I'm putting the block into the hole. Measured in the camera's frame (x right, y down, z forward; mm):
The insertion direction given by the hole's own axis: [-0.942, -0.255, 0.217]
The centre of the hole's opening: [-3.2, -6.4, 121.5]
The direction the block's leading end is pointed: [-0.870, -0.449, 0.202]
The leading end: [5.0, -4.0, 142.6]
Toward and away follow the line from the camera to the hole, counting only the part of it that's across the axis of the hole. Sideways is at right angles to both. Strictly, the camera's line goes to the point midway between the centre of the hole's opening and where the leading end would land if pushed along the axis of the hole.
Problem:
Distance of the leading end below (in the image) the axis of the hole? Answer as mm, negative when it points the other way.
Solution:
1.1
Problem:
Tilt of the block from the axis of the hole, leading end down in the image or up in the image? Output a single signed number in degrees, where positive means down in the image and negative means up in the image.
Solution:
-12
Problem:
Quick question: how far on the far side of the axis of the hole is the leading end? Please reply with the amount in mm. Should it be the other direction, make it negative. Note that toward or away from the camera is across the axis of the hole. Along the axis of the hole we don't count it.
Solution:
22.4
